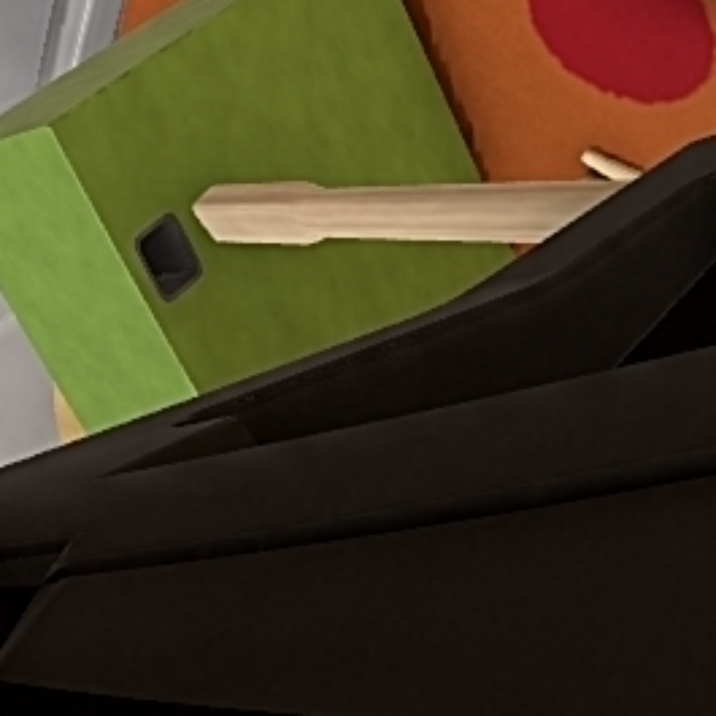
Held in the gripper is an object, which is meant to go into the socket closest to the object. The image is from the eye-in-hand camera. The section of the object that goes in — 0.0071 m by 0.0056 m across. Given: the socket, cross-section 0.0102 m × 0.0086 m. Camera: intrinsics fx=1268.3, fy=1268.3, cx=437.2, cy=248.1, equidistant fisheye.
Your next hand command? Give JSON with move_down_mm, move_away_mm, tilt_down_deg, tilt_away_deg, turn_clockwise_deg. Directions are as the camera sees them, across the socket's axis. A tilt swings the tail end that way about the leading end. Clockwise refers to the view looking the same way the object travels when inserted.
{"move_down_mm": 5.4, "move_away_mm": 1.3, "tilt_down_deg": -5, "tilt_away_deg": 15, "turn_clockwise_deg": 10}
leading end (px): [213, 213]
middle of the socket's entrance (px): [168, 257]
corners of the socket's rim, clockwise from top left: [135, 243], [171, 214], [201, 270], [166, 300]
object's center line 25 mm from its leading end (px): [299, 212]
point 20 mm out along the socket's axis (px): [256, 244]
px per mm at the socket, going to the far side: 5.0
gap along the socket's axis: 1.35 cm
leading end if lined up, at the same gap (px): [226, 248]
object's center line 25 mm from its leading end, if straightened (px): [337, 191]
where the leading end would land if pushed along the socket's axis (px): [156, 223]
